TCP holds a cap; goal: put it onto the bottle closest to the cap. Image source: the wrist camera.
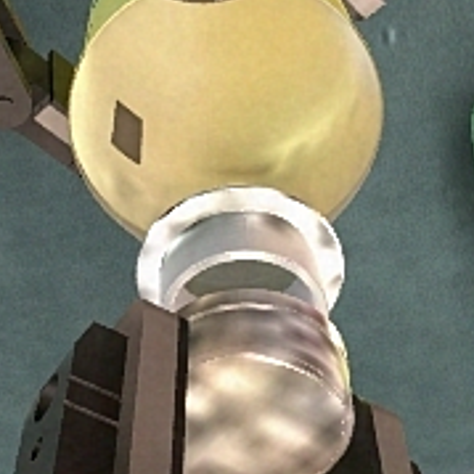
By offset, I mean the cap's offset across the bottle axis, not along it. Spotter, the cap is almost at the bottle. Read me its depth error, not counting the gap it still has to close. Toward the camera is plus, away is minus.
-1.7 mm
